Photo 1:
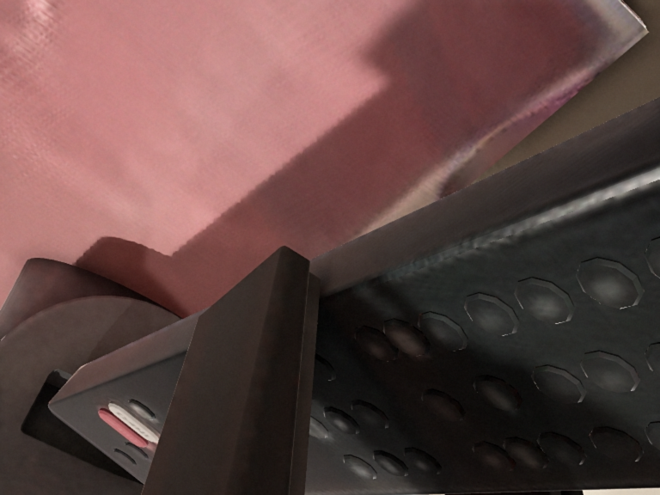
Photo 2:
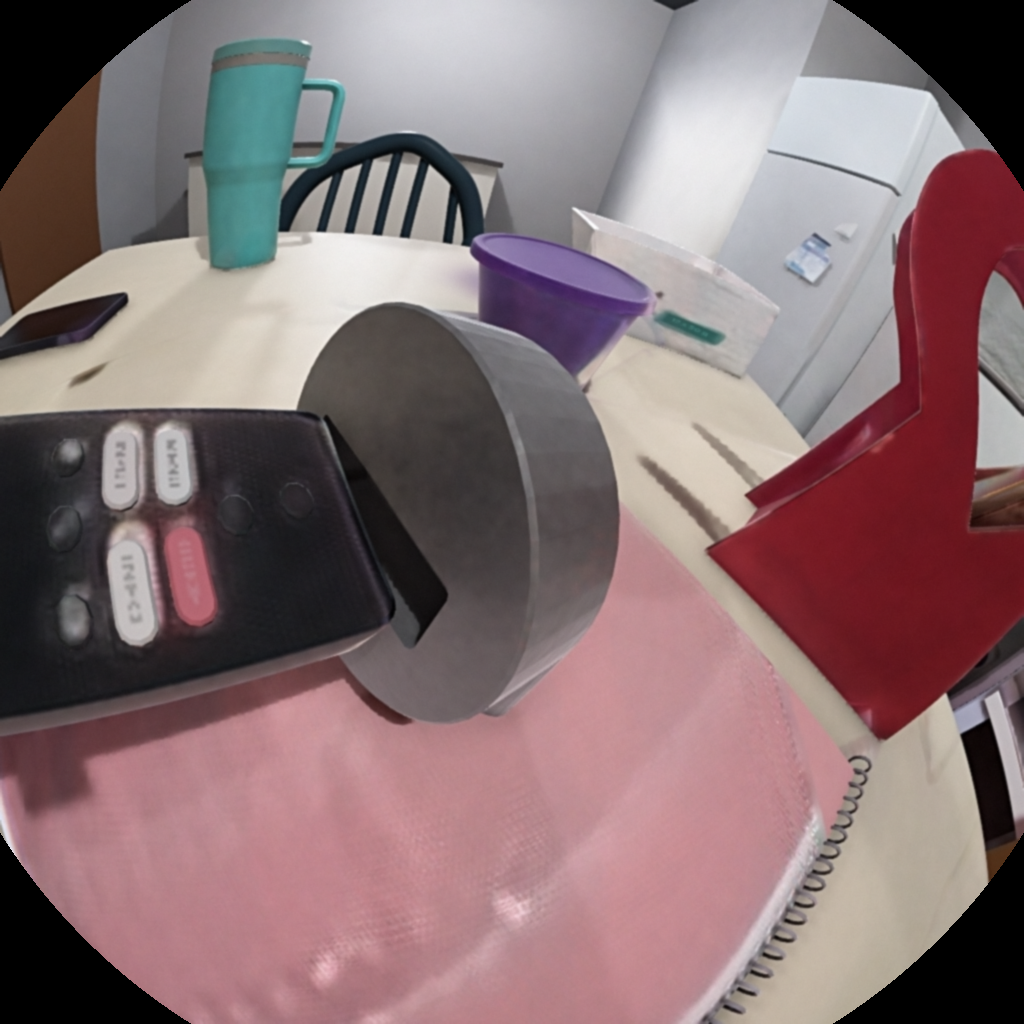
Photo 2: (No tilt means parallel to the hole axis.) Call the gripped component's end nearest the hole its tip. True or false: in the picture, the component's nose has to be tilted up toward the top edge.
True
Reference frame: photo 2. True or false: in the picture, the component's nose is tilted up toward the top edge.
False
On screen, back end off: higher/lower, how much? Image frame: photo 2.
Higher, 2°
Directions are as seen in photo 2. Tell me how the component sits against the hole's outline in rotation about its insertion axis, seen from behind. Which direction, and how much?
Clockwise, 13 degrees
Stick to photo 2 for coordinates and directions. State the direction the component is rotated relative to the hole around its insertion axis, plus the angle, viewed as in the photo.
clockwise, 13°
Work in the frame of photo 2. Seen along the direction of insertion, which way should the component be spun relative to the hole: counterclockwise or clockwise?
It should be spun counterclockwise.
